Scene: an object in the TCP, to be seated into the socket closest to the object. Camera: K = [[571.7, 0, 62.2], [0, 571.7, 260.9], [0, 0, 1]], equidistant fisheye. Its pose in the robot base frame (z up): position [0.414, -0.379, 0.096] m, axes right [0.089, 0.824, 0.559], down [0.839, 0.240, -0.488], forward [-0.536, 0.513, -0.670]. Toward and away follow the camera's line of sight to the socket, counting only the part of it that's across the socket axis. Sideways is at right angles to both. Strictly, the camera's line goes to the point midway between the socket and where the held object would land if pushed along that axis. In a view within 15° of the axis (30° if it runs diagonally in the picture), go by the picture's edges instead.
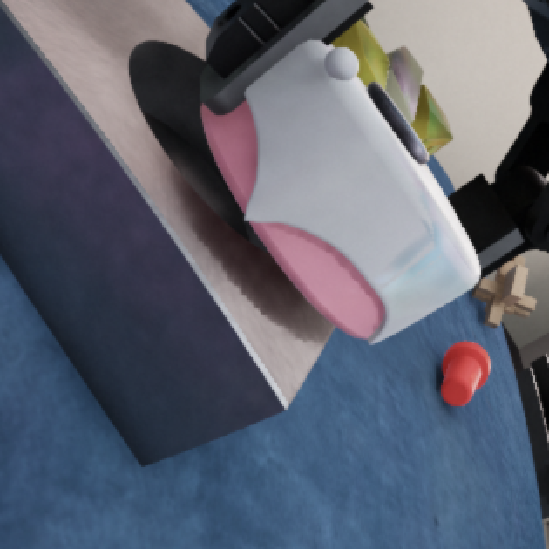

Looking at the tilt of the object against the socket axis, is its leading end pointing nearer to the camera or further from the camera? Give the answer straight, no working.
nearer

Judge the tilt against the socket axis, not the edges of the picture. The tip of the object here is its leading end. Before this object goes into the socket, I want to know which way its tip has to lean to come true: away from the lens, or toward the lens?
Away from the lens

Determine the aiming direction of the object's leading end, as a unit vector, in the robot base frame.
[0.05, -0.08, -1.00]

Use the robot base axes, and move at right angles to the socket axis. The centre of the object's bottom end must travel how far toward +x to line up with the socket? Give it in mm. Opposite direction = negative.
-27

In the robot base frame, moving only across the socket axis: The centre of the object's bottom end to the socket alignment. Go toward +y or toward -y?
-y

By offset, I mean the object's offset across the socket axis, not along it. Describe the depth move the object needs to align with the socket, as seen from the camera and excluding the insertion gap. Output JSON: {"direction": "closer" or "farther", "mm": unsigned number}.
{"direction": "farther", "mm": 16}

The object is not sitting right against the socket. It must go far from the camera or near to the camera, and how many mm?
Far from the camera, by 16 mm.

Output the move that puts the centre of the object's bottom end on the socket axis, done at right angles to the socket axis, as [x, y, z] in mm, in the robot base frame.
[-27.0, -2.0, 0.0]
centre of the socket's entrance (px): (235, 142)
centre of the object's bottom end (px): (295, 210)
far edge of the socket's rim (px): (271, 123)
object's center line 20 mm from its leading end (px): (364, 160)
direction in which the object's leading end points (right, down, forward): [-0.62, 0.51, 0.60]
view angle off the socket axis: 68.8°
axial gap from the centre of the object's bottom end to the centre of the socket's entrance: 8 mm
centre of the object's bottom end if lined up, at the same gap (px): (257, 124)
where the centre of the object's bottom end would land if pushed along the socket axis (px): (270, 228)
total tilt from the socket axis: 5.3°
